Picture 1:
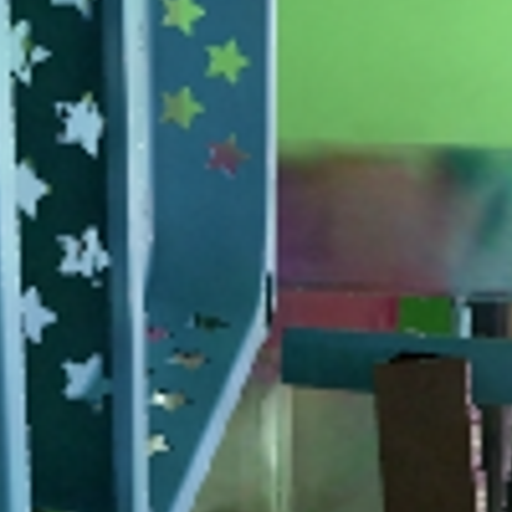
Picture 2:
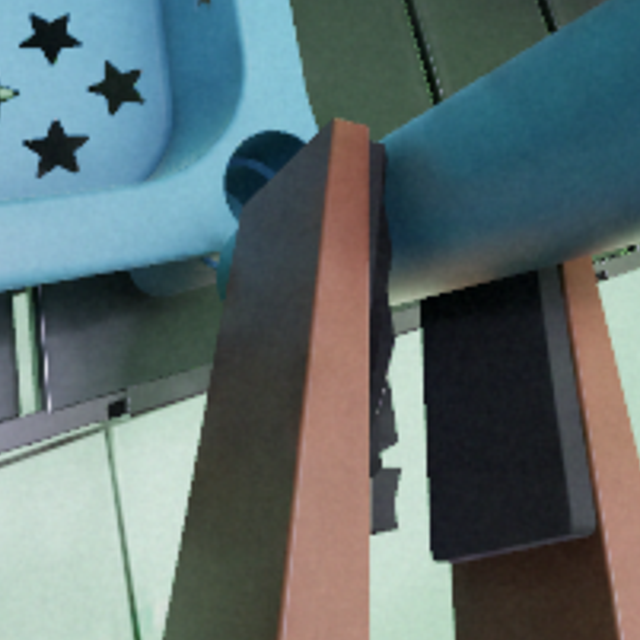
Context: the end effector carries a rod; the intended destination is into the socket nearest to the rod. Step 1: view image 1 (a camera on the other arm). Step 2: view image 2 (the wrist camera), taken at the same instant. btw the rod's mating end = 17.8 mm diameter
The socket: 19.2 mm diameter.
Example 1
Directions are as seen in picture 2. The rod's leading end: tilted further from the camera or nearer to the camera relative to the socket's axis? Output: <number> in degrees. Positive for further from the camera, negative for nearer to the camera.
-1
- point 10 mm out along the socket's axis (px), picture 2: (301, 168)
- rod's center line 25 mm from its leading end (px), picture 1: (365, 362)
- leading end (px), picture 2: (266, 275)
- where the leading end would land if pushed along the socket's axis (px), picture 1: (265, 354)
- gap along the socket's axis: 5 mm

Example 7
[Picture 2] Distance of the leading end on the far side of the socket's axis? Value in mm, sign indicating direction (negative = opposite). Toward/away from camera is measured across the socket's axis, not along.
-11

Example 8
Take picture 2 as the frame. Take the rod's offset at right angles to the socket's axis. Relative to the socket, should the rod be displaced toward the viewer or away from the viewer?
Away from the viewer
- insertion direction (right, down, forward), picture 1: [-0.98, -0.07, 0.16]

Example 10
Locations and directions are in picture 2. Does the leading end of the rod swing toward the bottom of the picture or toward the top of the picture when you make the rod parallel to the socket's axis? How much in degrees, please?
1 deg down
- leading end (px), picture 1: (281, 355)
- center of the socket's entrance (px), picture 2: (277, 184)
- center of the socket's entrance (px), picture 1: (269, 299)
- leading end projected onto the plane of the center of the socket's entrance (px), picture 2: (255, 281)
